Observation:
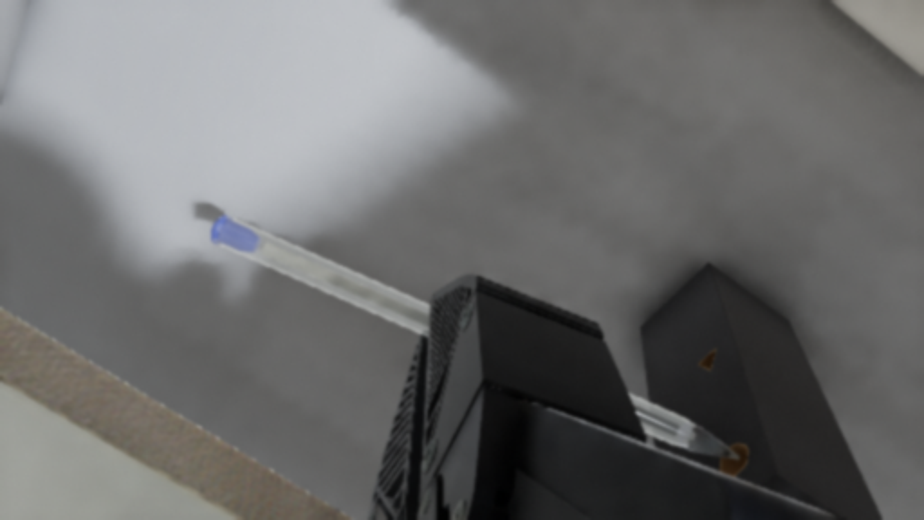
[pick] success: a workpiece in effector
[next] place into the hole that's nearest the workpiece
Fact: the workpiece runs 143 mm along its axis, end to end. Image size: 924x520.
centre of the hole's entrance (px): (733, 460)
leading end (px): (738, 457)
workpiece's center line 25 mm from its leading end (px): (649, 418)
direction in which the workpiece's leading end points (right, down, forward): [0.91, 0.41, 0.03]
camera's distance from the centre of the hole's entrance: 19.8 cm
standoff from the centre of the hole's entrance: 2.2 mm
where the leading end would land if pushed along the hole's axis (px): (744, 462)
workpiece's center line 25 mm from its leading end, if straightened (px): (662, 406)
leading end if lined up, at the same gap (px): (727, 456)
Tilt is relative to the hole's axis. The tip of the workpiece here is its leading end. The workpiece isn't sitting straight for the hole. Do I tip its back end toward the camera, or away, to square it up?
Toward
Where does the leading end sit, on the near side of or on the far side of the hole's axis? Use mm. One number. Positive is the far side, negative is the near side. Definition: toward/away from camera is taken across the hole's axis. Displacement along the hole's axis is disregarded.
-4.0
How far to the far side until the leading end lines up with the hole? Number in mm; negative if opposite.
4.0
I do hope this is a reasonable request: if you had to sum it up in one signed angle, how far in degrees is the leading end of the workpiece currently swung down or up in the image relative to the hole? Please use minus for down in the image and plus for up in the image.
+10.2°
